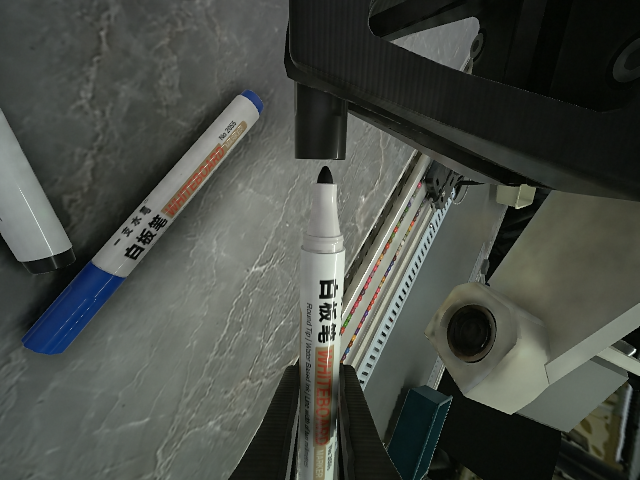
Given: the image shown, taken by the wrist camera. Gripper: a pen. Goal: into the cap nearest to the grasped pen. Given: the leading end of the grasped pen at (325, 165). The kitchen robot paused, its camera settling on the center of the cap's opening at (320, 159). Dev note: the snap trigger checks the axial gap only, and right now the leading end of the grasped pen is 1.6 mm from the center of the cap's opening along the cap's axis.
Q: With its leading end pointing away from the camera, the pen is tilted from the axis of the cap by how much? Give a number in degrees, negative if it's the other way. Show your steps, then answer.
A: Leading end at (325, 165)
50 mm back along its center line: (320, 323)
If it were straight, that would be at (321, 316)
The difference has a component of 7.1 px toward the camera
At about 1.87 px/mm, that's 7.1 / 1.87 = 3.8 mm
Its tail end leans asin(3.8 / 50) = 4° that way, so its leading end points away from the camera
So: 4
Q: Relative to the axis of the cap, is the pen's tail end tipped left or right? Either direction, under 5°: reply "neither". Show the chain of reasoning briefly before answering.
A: Leading end at (325, 165)
50 mm back along its center line: (320, 323)
If it were straight, that would be at (321, 316)
The difference has a component of 0.8 px left
At about 2.96 px/mm, that's 0.8 / 2.96 = 0.3 mm
Its tail end leans asin(0.3 / 50) = 0° that way
So: neither
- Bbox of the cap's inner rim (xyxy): [297, 158, 342, 159]
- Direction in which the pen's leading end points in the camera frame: [0.03, -0.97, -0.25]
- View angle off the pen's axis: 87°
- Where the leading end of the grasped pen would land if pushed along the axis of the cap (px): (325, 159)
